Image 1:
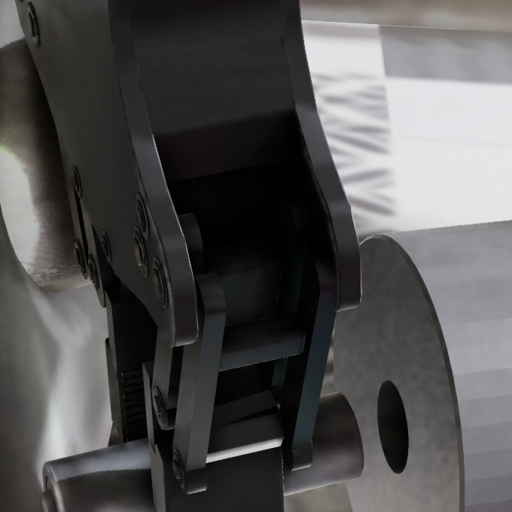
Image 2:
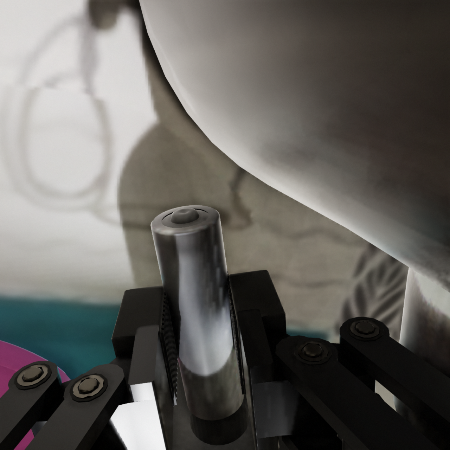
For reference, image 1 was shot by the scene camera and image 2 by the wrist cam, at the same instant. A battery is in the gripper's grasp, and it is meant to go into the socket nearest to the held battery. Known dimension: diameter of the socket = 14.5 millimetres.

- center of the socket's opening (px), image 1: [392, 426]
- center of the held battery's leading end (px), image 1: [350, 433]
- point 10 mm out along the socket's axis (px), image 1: [330, 434]
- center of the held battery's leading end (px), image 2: [215, 398]
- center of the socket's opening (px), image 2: [219, 417]
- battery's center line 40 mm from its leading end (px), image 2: [190, 248]
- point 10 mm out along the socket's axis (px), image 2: [216, 390]
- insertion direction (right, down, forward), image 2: [0.08, 0.86, 0.51]
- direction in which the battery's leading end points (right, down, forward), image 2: [0.12, 0.91, 0.41]
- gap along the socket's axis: 6.9 mm
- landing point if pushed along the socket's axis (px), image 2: [218, 417]
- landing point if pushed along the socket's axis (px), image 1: [393, 428]
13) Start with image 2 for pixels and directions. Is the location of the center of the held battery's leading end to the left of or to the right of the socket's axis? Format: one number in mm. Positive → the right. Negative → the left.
-0.4
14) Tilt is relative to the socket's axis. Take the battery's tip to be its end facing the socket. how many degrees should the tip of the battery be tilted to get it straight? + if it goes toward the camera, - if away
-7°
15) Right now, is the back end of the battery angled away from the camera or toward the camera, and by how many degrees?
Away from the camera, 7 degrees
